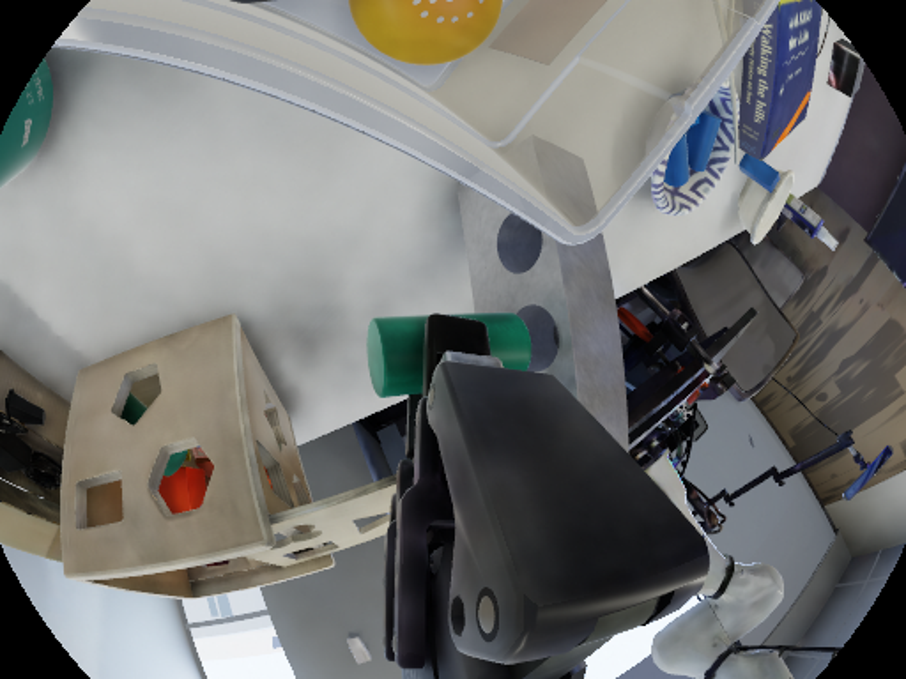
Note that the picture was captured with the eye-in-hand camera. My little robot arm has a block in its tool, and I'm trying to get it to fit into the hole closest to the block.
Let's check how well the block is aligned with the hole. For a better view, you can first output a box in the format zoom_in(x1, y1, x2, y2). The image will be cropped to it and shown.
zoom_in(280, 150, 600, 470)
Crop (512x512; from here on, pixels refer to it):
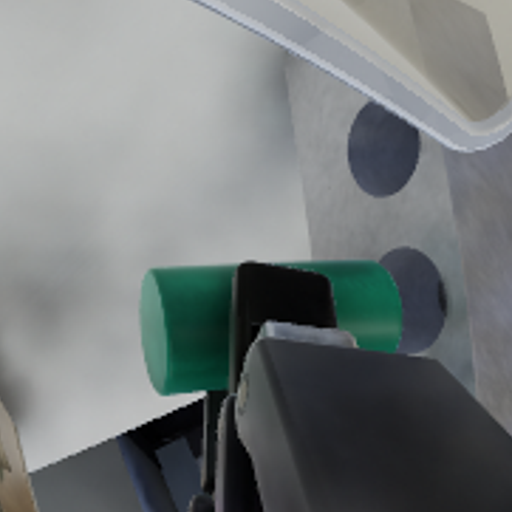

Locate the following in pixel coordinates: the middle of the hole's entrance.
(405, 300)

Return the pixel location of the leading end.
(371, 313)

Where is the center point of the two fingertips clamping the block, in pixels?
(267, 325)

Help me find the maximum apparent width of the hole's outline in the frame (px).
107

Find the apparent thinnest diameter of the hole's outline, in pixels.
77

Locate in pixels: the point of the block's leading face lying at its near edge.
(404, 309)

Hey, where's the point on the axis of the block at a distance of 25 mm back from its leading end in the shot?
(289, 321)

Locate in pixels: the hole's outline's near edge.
(446, 295)

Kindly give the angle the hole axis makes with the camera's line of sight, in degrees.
43

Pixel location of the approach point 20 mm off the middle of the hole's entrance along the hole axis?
(355, 306)

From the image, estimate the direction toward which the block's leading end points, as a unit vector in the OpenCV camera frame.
[0.90, -0.07, 0.43]

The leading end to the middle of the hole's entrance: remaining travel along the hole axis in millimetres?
16.4 mm

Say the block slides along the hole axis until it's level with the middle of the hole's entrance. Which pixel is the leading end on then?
(410, 308)

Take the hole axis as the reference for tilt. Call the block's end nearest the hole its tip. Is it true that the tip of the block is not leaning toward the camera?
No

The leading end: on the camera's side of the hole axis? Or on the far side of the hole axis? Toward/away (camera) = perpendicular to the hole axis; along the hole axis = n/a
camera's side

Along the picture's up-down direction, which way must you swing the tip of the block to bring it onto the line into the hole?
Upward

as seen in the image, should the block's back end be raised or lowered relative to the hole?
it should be lowered.

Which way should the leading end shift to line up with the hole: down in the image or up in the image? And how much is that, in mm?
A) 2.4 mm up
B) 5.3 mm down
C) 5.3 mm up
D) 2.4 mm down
A

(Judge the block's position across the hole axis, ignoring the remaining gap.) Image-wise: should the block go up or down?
Up
